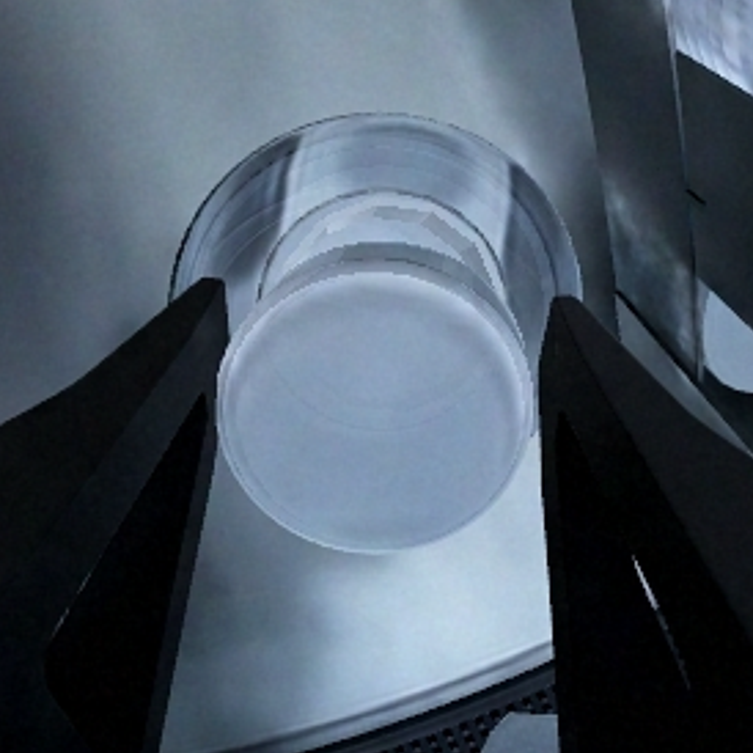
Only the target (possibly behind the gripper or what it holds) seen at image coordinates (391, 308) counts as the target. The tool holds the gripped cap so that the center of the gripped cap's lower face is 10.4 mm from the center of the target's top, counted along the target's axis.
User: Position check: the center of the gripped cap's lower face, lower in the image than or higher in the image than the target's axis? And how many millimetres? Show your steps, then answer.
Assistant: Leading end at [380, 383], target at [391, 308]
Gap along the axis ≈ 10.4 mm
Pushed straight on, it lands at [376, 378]
Its miss has a component of 70.1 px toward the bottom of the picture
Scale that way ≈ 6.24 px/mm
Offset = 70.1 / 6.24 = 11.2 mm
Final answer: 11.2 mm lower

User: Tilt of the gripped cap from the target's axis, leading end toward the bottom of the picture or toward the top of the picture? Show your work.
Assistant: Leading end at [380, 383]
20 mm back along its center line: [382, 415]
If it were straight, that would be at [391, 395]
The difference has a component of 20.3 px toward the bottom of the picture
At about 7.87 px/mm, that's 20.3 / 7.87 = 2.6 mm
Its rear end leans asin(2.6 / 20) = 7° that way, so its leading end points toward the top of the picture
Final answer: up

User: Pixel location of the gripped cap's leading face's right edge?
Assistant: [529, 380]

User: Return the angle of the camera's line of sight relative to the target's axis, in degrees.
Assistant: 5
